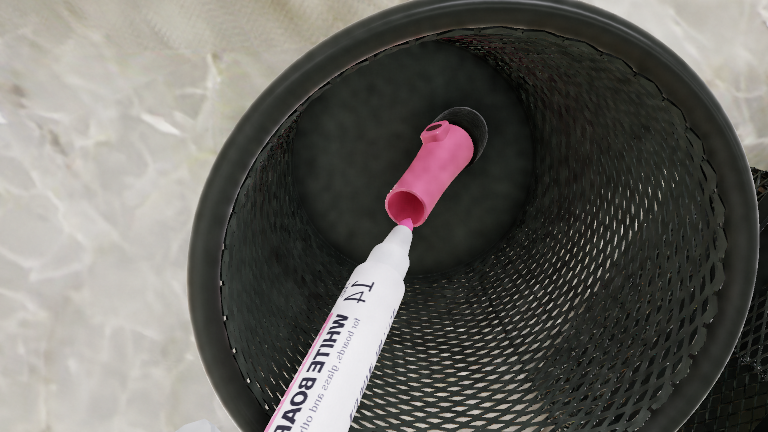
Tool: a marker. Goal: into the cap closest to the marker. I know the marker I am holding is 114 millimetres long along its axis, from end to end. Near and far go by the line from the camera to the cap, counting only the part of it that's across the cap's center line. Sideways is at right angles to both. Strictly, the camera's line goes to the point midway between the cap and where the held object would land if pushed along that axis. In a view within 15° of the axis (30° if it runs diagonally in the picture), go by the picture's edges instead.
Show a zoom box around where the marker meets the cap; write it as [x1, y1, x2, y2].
[330, 170, 460, 300]
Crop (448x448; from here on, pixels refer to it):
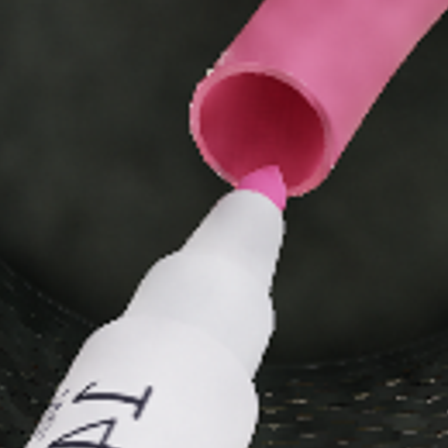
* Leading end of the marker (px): [273, 169]
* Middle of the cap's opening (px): [261, 132]
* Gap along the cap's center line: 3 mm
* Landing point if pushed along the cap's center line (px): [288, 148]
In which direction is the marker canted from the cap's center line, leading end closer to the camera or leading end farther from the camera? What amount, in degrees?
Farther, 3 deg
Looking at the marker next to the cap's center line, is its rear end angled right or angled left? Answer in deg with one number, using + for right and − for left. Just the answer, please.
5
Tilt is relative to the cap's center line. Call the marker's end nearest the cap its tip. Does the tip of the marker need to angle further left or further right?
Further right
